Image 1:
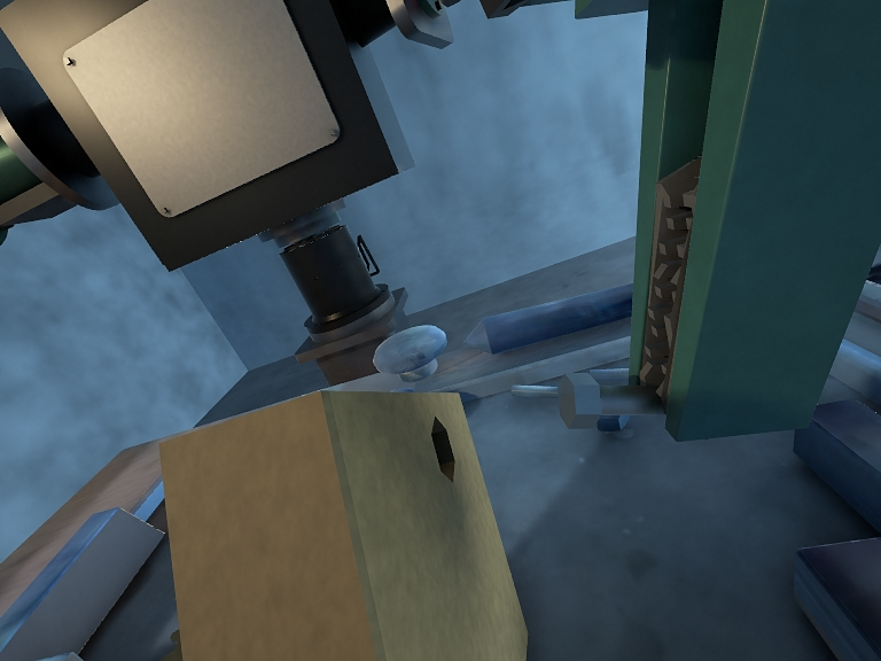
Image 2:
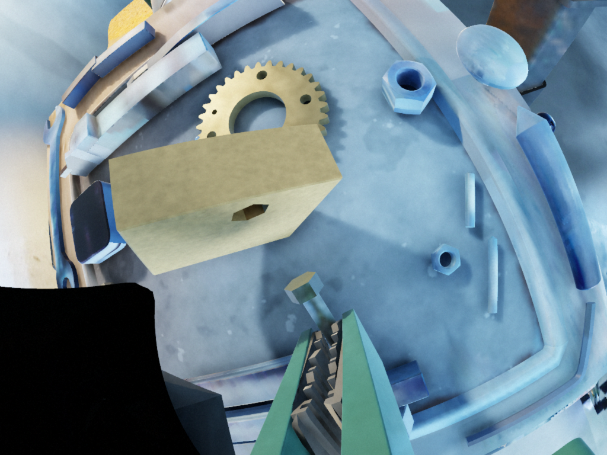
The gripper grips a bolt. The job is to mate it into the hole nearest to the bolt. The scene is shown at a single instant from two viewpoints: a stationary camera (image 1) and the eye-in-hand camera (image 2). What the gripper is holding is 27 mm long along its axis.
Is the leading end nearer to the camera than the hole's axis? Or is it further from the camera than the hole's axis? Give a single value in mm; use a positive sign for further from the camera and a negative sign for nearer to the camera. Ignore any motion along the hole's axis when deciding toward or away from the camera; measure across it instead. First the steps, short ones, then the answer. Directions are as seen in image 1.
Image 1: leading end at (566, 400), hole at (443, 448)
Image 2: leading end at (299, 280), hole at (249, 212)
Let g be the gap along the axis, d the offset away from image 1's camera, and s the offset downward in image 1
s ≈ -2.6 mm
In image 1 it looks 26.5 mm out along the axis: 0.96 g + 0.27 d = 26.5
In image 2 it looks 7.2 mm across the axis (right is positive): 0.95 d - 0.32 s = 7.2
Solving: g = 25.7 mm, d = 6.7 mm
So: +6.7
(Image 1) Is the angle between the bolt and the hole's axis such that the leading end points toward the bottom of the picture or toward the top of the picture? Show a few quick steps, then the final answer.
Leading end at (566, 400)
10 mm back along its center line: (614, 400)
If it were straight, that would be at (616, 386)
The difference has a component of 12.8 px toward the bottom of the picture
At about 5.16 px/mm, that's 12.8 / 5.16 = 2.5 mm
Its tail end leans asin(2.5 / 10) = 14° that way, so its leading end points toward the top of the picture
So: Up
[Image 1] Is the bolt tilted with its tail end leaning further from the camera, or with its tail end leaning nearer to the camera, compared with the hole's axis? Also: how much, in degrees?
Further, 18 degrees
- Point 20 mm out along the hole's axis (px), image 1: (542, 421)
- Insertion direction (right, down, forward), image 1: [-0.93, 0.31, 0.20]
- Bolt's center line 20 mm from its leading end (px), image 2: (330, 329)
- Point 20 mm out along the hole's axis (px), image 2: (270, 271)
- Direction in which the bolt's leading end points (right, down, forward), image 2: [-0.50, -0.85, -0.15]
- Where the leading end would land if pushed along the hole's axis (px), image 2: (270, 205)
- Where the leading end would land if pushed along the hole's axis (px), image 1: (448, 433)
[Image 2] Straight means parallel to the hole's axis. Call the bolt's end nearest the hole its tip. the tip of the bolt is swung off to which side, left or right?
left
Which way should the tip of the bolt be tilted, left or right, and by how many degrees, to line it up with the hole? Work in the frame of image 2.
Right, 11 degrees
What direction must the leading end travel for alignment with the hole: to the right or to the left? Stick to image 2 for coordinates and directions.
Left
